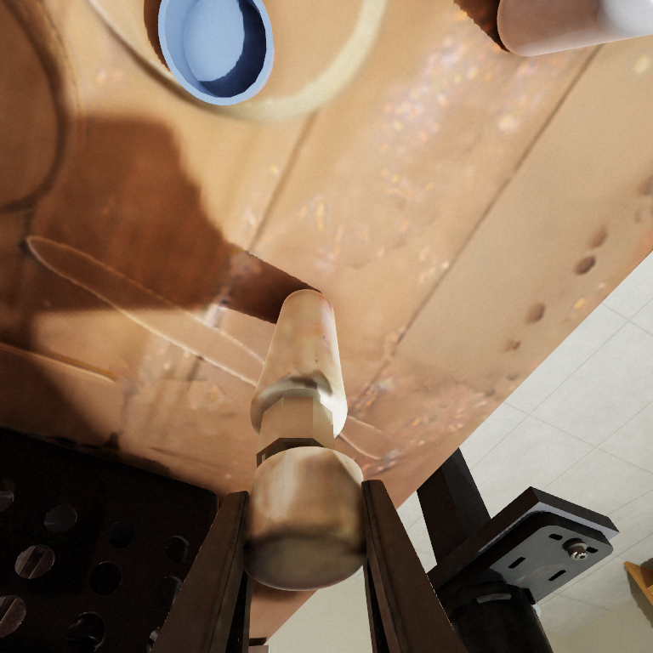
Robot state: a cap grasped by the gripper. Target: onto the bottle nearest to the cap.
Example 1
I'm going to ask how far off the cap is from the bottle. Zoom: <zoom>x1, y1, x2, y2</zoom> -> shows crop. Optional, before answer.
<zoom>190, 350, 450, 610</zoom>
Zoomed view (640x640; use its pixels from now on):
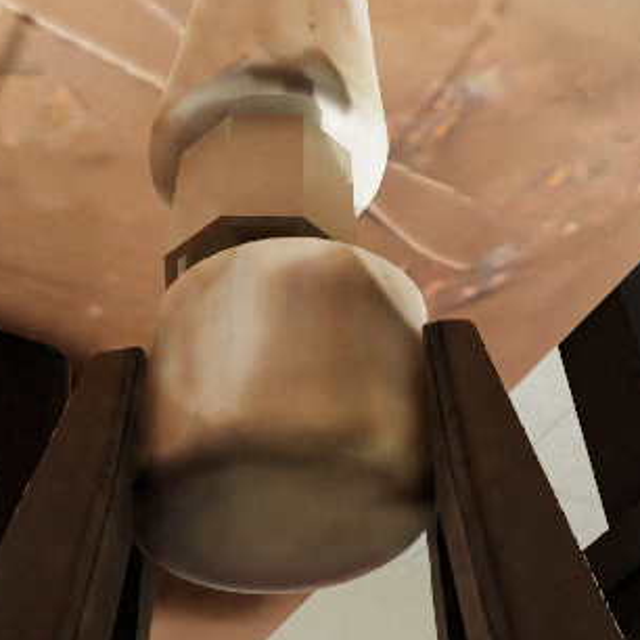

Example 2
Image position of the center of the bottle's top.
x=260, y=284

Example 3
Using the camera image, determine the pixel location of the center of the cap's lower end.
x=292, y=316

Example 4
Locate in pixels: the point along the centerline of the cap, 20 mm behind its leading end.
x=284, y=527

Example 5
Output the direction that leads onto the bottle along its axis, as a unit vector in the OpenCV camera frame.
[-0.03, -0.49, 0.87]

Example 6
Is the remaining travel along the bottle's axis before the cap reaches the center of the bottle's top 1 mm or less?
no

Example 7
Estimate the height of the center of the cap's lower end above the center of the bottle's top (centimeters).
0.63 cm

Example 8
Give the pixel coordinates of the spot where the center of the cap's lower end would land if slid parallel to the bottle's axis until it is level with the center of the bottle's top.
x=292, y=268

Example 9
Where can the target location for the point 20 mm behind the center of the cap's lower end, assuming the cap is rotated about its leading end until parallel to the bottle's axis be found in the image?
x=289, y=517

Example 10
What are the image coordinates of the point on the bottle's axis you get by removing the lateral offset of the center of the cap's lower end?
x=258, y=333

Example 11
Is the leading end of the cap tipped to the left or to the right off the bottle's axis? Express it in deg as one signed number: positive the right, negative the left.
+1

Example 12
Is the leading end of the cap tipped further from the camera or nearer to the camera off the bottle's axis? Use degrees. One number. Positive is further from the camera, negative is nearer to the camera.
-4

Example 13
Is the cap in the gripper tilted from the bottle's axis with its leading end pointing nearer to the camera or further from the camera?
nearer

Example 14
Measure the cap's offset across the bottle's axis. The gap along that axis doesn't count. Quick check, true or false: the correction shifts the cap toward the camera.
False

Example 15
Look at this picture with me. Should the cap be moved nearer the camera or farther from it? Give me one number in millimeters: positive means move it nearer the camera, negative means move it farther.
-2.7 mm

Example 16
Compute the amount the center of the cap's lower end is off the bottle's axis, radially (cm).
0.44 cm
